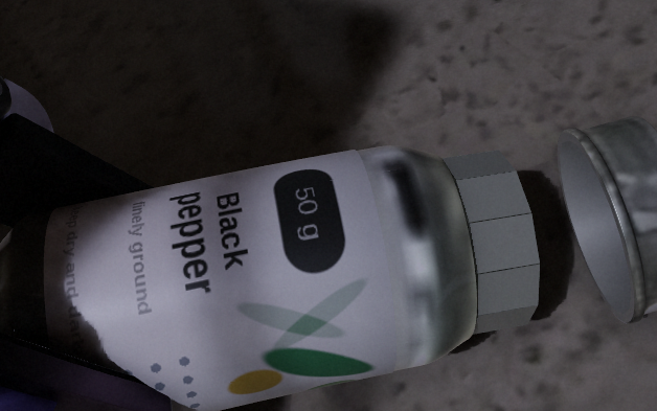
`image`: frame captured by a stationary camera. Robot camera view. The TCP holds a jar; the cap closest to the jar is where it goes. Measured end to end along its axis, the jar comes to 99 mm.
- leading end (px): (505, 236)
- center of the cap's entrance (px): (594, 225)
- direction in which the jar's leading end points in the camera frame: [0.98, -0.14, 0.14]
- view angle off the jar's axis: 72.3 degrees

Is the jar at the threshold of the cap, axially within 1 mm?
no
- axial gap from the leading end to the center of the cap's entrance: 19.2 mm
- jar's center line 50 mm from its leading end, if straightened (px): (275, 303)
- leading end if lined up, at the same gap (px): (507, 250)
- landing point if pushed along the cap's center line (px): (594, 210)

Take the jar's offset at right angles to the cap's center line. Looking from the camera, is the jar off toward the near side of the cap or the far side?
Near side

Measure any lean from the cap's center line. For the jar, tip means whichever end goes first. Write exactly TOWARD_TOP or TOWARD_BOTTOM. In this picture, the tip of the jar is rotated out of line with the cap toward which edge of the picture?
TOWARD_BOTTOM

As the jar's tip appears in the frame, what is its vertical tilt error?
Tip tilted down

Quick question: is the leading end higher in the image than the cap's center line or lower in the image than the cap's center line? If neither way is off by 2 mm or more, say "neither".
higher

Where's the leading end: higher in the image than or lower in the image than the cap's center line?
higher

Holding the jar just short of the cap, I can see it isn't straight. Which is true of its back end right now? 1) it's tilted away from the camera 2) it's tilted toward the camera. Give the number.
2
